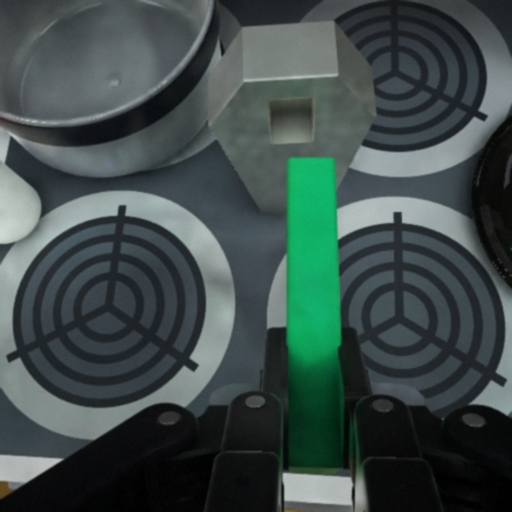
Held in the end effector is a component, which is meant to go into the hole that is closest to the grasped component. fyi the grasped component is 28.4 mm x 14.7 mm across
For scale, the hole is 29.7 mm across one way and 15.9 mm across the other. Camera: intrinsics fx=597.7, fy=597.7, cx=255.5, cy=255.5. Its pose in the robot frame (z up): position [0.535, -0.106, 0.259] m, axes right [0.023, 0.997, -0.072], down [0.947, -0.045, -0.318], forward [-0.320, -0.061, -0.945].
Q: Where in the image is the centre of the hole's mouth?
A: (291, 121)
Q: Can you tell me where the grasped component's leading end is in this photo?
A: (309, 179)
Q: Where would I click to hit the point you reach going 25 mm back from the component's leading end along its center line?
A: (310, 249)
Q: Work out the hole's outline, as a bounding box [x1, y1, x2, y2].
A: [266, 96, 316, 144]
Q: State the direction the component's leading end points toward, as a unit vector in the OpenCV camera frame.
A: [0.02, -0.92, 0.39]
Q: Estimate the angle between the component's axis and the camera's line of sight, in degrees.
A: 60
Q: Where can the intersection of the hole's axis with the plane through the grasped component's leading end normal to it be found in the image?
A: (294, 184)
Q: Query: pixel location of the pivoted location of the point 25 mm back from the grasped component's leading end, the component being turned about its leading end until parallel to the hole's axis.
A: (313, 251)
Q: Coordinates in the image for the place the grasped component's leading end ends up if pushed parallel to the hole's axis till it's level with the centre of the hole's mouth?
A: (305, 115)
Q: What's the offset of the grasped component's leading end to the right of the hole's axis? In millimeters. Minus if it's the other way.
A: +4.9
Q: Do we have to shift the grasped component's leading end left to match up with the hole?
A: yes
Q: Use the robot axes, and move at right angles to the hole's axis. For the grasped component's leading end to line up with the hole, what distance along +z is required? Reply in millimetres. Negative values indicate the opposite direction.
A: -3.6
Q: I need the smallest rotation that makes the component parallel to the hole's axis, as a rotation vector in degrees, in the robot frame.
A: [0, 5, 2]
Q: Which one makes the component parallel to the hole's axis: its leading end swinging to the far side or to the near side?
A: near side
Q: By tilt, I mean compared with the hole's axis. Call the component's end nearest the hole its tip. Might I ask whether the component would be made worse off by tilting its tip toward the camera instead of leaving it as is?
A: No
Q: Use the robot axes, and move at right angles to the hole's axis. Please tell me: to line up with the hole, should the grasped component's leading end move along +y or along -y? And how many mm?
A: 4.8 mm -y
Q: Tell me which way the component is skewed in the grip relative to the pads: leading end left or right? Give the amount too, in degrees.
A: 0°
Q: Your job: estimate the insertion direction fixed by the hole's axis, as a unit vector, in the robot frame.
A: [-1.00, 0.00, 0.00]
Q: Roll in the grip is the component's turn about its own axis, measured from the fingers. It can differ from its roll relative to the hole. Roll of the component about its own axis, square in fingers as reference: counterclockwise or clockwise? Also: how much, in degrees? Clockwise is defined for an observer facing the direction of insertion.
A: 2° clockwise
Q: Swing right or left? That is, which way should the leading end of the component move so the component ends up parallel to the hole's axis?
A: left
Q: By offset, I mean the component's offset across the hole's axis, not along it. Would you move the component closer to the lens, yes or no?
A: No
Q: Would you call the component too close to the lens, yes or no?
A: Yes
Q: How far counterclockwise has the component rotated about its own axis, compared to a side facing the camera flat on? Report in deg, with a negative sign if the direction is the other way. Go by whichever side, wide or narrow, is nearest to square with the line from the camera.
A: -3
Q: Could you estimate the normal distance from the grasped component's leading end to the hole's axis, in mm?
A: 6.0
